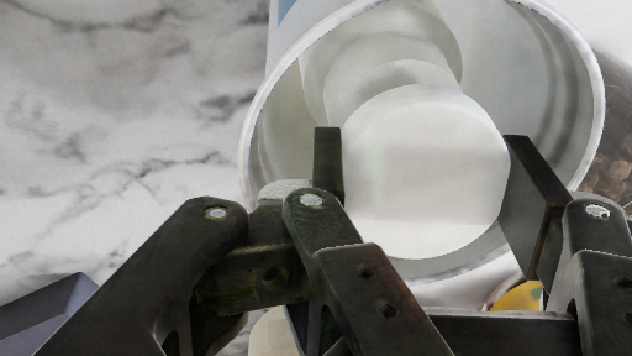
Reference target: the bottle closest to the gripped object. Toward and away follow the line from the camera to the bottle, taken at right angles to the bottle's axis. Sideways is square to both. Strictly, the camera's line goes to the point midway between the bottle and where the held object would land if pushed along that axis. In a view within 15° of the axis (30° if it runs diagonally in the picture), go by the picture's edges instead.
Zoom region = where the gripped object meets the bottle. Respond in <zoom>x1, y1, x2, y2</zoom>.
<zoom>290, 0, 560, 270</zoom>
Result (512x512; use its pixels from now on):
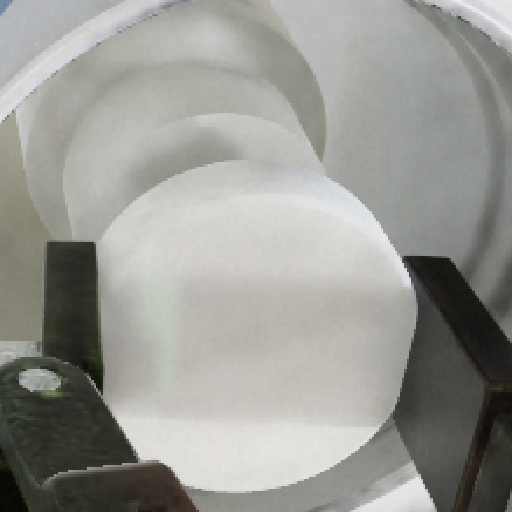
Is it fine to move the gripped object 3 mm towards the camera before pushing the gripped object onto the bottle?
No. Tilt the gripped object's rear end 12° away from the camera, pivoting on its leading end. Then make that move, and guide it straight on.
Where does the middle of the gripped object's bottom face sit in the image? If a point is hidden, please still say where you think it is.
[236, 311]
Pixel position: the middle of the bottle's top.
[204, 230]
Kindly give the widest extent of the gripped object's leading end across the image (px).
326 px
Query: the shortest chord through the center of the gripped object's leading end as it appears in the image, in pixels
283 px
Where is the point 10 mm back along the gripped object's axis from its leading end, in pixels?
[247, 344]
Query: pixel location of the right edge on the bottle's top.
[330, 182]
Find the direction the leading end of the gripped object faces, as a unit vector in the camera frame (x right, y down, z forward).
[-0.02, -0.47, 0.88]
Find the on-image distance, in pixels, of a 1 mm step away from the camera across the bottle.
5.2
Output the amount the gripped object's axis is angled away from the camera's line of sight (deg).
28°
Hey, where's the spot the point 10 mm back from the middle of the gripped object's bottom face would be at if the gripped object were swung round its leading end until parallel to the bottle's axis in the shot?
[252, 355]
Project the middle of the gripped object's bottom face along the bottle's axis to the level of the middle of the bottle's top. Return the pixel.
[210, 244]
